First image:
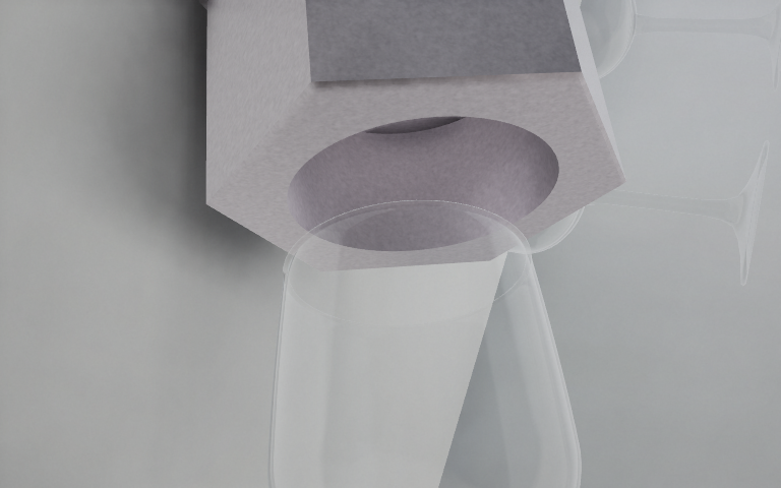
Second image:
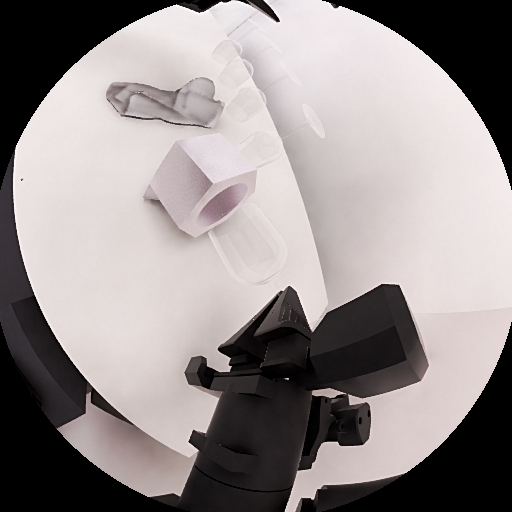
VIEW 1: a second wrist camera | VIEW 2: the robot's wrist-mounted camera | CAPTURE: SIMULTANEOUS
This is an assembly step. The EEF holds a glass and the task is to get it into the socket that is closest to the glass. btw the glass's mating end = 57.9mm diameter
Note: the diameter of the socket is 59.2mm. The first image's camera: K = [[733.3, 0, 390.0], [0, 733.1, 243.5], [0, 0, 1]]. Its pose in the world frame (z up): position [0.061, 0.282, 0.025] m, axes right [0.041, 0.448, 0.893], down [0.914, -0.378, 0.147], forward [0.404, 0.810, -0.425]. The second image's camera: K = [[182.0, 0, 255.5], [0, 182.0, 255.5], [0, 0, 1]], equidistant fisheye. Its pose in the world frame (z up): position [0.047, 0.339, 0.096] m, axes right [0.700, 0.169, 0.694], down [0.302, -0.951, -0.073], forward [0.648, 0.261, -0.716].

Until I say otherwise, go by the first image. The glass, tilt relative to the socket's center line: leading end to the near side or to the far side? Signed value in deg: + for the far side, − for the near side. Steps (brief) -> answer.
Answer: If it were straight, the glass would be seen about 68° from end-on
It's seen about 60° from end-on
Its back end leans 68 - 60 = 8° to the near side, so its leading end points to the far side
=> +8
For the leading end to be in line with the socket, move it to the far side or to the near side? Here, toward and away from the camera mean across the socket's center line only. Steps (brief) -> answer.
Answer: The first image: leading end at (407, 270), socket at (423, 194)
The second image: leading end at (233, 220), socket at (222, 206)
Let g be the gap along the axis, d the offset away from the first image's camera, and s the offset to the right in the first image
s ≈ -5.5 mm
In the first image it looks 16.1 mm out along the axis: 0.88 g + 0.47 d + 0.01 s = 16.1
In the second image it looks -0.8 mm across the axis (right is positive): 0.54 d + 0.84 s = -0.8
Solving: g = 14.6 mm, d = 7.1 mm
=> near side
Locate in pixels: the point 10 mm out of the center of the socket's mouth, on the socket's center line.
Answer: (428, 235)
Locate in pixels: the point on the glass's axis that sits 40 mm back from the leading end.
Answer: (420, 451)
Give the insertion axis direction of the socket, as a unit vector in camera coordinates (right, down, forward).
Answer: [-0.10, -0.90, 0.42]
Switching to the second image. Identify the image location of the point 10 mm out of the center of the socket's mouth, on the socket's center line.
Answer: (229, 214)
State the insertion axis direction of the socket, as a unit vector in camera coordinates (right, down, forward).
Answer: [-0.63, -0.77, 0.02]
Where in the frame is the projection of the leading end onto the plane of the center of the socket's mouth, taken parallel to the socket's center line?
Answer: (223, 209)
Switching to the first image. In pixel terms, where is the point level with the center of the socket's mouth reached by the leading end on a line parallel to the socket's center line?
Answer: (400, 212)
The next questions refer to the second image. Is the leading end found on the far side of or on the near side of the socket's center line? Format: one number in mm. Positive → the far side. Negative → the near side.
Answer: +9.0
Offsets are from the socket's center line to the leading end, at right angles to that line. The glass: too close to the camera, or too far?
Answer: Too far
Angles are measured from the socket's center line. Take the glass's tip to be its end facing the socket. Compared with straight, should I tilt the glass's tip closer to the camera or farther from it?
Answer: Closer to the camera.
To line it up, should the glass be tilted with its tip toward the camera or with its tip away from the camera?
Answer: Tilt it 6° with its tip toward the camera.
